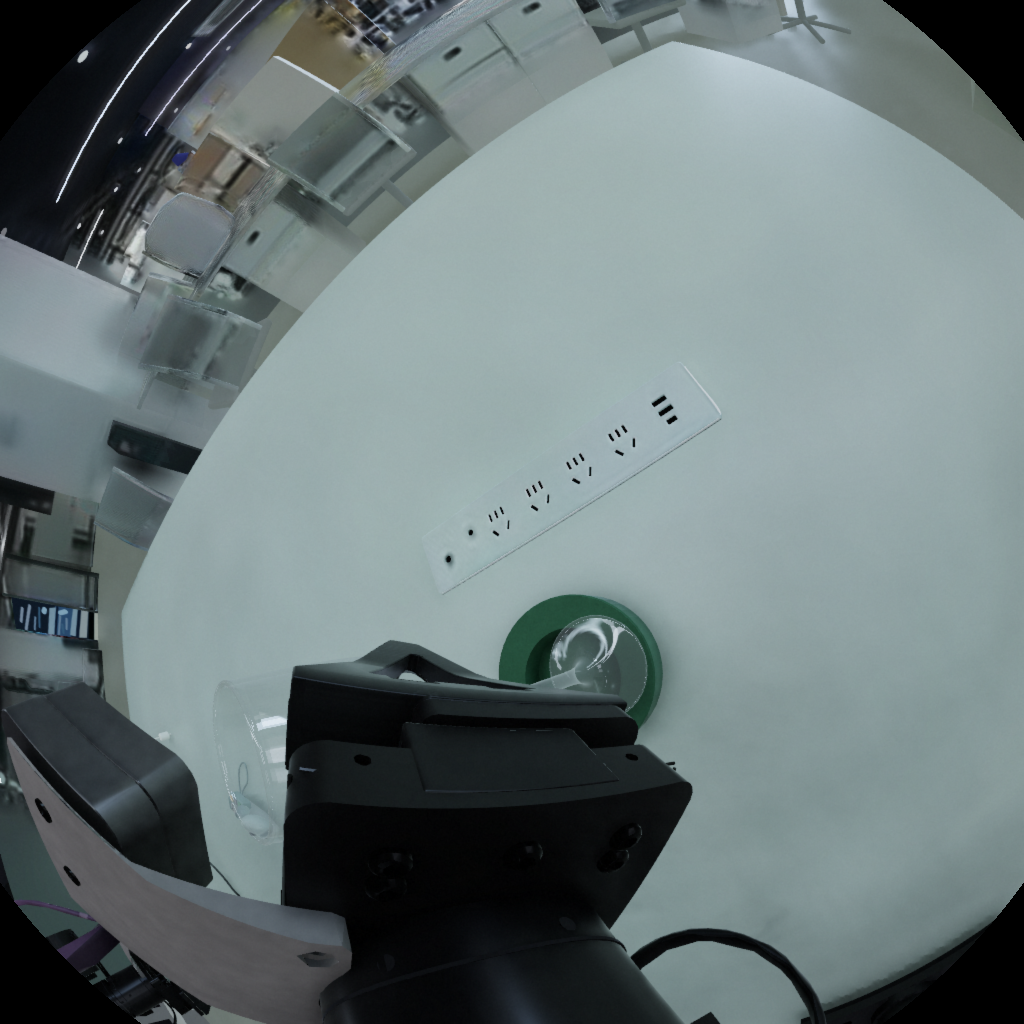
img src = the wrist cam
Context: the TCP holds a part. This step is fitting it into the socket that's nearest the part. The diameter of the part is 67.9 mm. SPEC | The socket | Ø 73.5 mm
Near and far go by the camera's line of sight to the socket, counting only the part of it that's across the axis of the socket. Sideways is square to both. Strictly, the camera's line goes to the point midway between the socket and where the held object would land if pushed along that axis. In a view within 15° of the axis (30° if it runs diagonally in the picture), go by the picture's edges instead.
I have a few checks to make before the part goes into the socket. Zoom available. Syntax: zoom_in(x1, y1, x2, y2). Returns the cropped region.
zoom_in(460, 550, 770, 860)
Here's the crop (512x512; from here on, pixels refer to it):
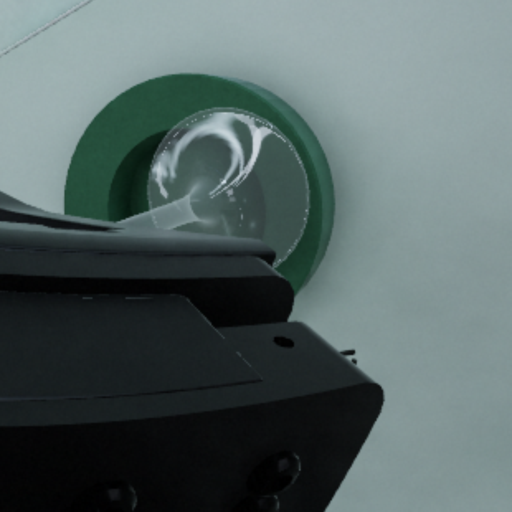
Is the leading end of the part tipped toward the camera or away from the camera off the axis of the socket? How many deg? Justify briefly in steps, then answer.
If it were straight, the part would be seen about 20° from end-on
It's seen about 28° from end-on
Its rear end leans 28 - 20 = 8° away from the camera, so its leading end points toward the camera
Answer: Toward, 8 degrees
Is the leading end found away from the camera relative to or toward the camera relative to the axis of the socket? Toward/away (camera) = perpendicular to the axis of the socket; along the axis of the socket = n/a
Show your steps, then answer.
Leading end at (226, 194), socket at (183, 212)
Gap along the axis ≈ 25.7 mm
Pushed straight in, it lands at (247, 187)
Its miss has a component of 68.4 px toward the camera
Scale that way ≈ 2.22 px/mm
Offset = 68.4 / 2.22 = 30.8 mm
Answer: Toward
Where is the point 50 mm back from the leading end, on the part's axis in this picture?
(157, 220)
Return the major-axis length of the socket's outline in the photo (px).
166 px
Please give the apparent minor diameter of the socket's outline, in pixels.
156 px
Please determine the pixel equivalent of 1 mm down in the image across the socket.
2.3
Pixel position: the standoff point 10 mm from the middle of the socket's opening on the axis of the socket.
(174, 215)
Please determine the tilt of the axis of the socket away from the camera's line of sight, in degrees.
24 degrees
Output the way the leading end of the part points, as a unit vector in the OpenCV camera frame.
[0.61, 0.13, 0.78]
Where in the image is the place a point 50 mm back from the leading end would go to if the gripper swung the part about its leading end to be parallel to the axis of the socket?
(174, 213)
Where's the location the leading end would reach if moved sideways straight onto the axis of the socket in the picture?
(158, 220)
